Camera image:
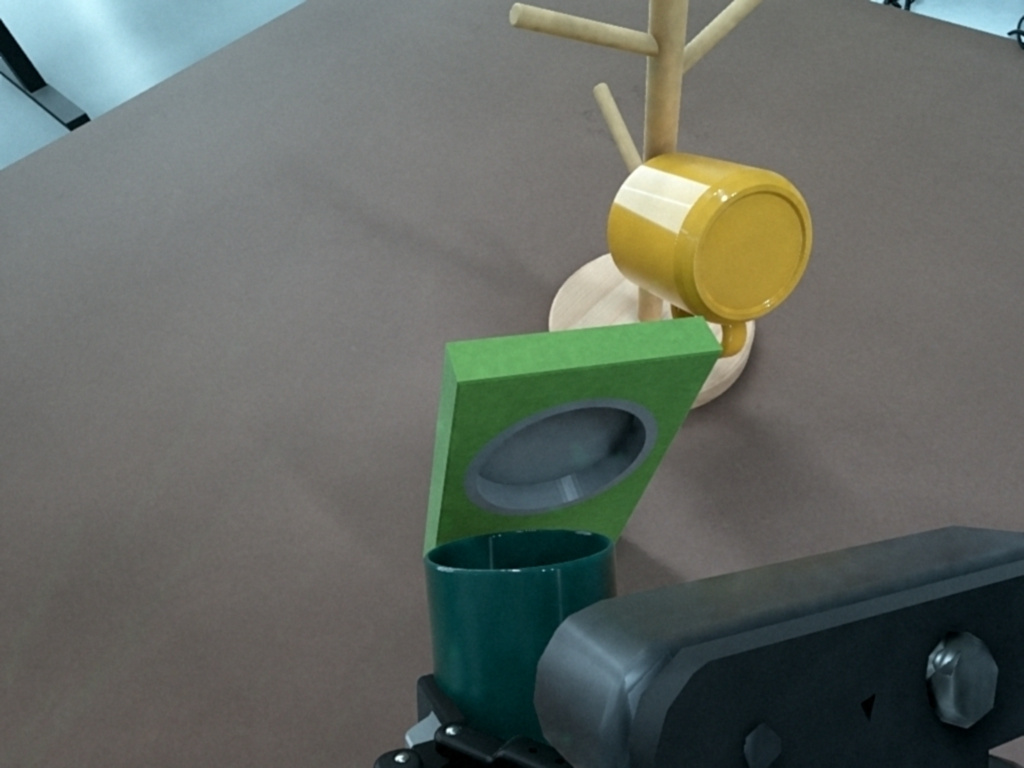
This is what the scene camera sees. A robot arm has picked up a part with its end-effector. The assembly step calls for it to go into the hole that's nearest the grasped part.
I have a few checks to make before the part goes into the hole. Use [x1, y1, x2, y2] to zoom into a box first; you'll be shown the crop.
[250, 188, 830, 768]
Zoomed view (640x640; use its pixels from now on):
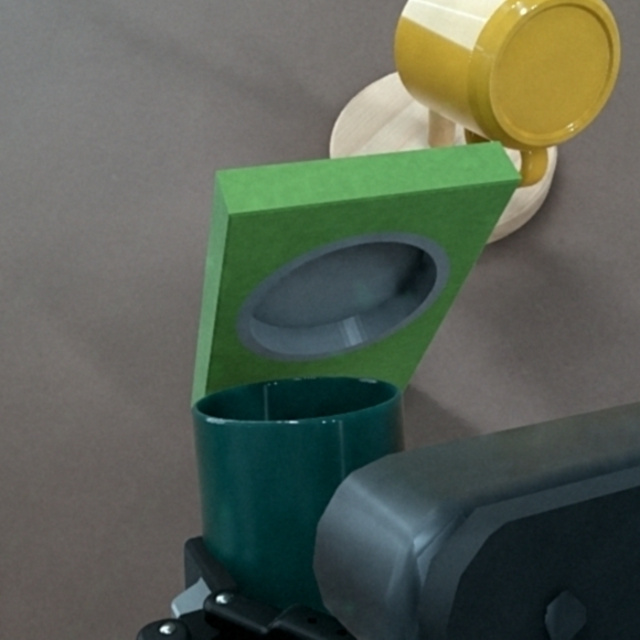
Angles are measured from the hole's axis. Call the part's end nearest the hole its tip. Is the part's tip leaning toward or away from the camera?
It's leaning toward the camera.
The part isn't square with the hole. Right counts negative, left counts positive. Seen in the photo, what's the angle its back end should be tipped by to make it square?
-15°
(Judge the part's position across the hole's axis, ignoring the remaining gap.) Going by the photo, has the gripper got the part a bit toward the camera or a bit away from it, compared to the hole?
A bit toward the camera, 17 mm.
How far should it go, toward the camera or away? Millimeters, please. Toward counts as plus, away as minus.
-17 mm
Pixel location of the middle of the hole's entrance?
x=344, y=302
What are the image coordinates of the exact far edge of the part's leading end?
x=311, y=376
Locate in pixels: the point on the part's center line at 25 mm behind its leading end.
x=302, y=469
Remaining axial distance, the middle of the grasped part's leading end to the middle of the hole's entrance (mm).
37 mm
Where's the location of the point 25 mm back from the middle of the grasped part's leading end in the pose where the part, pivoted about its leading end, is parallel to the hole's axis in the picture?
x=317, y=465
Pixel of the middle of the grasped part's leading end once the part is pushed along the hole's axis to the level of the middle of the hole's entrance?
x=268, y=305
